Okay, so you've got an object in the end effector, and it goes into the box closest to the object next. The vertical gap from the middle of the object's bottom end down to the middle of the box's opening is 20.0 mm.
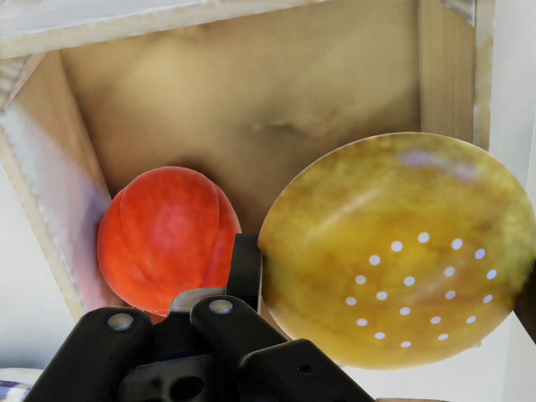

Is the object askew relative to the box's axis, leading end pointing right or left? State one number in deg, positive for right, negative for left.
1

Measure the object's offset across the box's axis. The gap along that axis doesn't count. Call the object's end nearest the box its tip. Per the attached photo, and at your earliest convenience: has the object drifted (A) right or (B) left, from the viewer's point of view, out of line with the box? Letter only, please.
A

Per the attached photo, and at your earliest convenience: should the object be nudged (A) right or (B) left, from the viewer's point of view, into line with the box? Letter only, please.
B

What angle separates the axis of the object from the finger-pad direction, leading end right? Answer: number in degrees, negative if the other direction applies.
-2

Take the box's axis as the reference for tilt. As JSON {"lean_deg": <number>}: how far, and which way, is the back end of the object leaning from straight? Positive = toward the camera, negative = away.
{"lean_deg": 2}

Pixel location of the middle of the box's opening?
[262, 224]

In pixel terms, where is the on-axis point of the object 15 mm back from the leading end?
[403, 287]

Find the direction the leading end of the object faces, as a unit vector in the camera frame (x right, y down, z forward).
[-0.02, -0.52, 0.85]

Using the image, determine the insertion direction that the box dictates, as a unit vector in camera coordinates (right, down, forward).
[-0.05, -0.54, 0.84]

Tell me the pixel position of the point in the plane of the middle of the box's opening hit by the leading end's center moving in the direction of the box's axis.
[376, 209]

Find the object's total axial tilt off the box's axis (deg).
2
